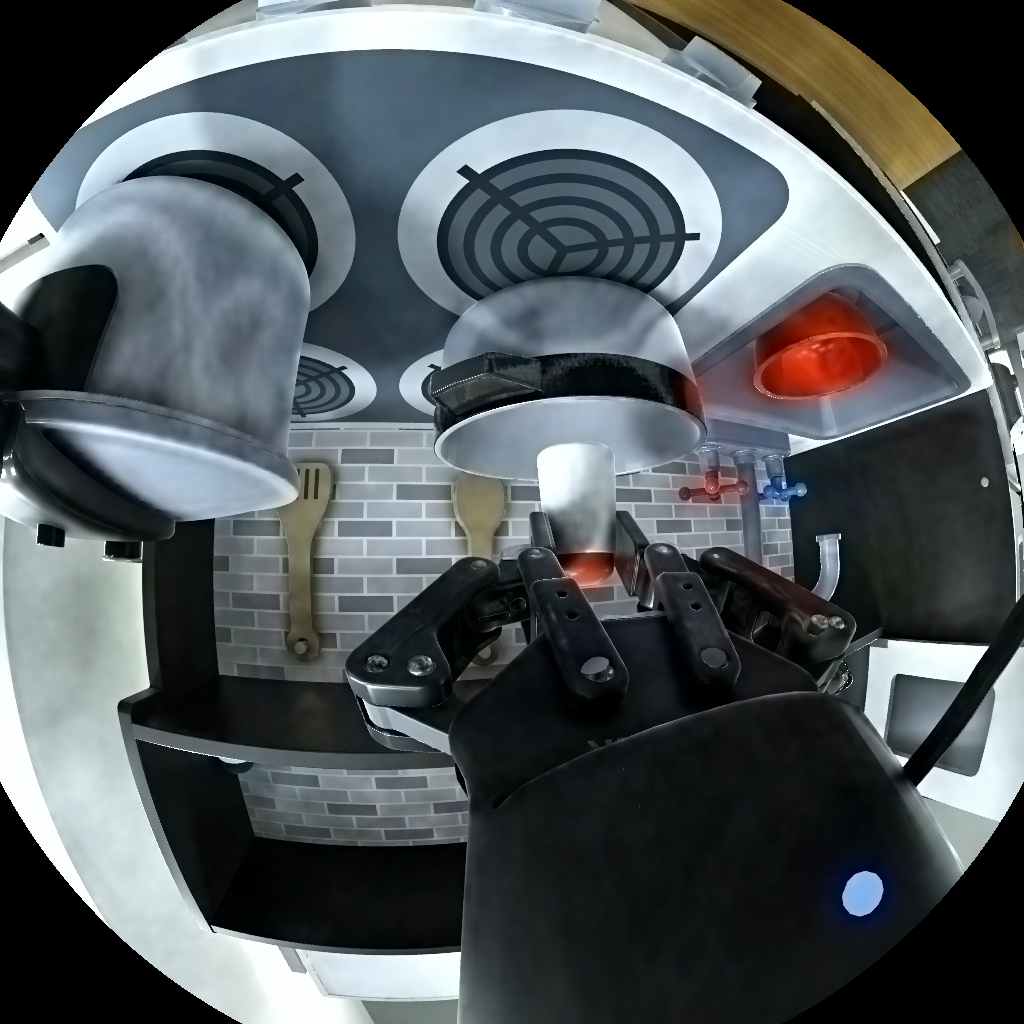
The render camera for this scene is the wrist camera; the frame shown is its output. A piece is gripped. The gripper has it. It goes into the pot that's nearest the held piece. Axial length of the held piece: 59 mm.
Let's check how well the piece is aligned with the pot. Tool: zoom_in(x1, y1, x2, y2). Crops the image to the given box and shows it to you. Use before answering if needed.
zoom_in(270, 200, 810, 740)
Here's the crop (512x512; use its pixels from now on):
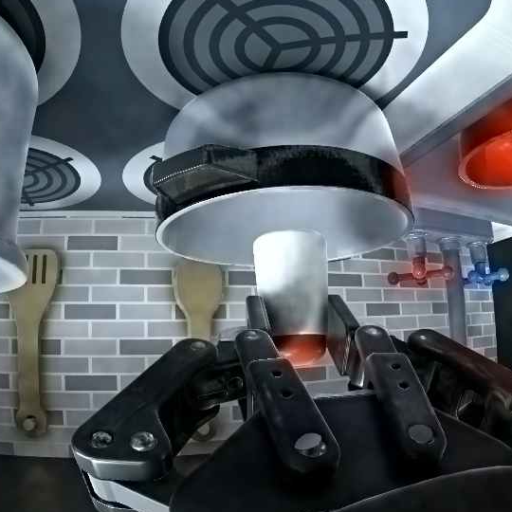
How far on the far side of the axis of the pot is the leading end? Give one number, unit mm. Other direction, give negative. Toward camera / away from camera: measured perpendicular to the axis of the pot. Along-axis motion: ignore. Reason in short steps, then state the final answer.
Leading end at (289, 240), pot at (285, 239)
Gap along the axis ≈ 2.2 mm
Pushed straight in, it lands at (289, 236)
Its miss has a component of 3.0 px towards the camera
Scale that way ≈ 0.58 px/mm
Offset = 3.0 / 0.58 = 5.2 mm
Answer: -5.2
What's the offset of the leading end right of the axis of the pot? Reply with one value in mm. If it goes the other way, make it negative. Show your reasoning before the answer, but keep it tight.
Leading end at (289, 240), pot at (285, 239)
Gap along the axis ≈ 2.2 mm
Pushed straight in, it lands at (289, 236)
Its miss has a component of 4.0 px right
Scale that way ≈ 2.09 px/mm
Offset = 4.0 / 2.09 = 1.9 mm
Answer: 1.9
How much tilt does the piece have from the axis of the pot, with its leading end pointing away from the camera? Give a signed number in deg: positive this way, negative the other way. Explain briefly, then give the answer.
If it were straight, the piece would be seen about 74° from end-on
It's seen about 70° from end-on
Its back end leans 74 - 70 = 4° towards the camera, so its leading end points away from the camera
Answer: 4
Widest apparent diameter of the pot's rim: 245 px
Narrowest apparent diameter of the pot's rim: 73 px
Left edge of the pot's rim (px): (168, 248)
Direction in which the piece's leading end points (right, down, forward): [-0.02, -0.98, 0.21]
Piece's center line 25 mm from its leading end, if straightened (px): (292, 293)
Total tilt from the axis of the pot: 4°
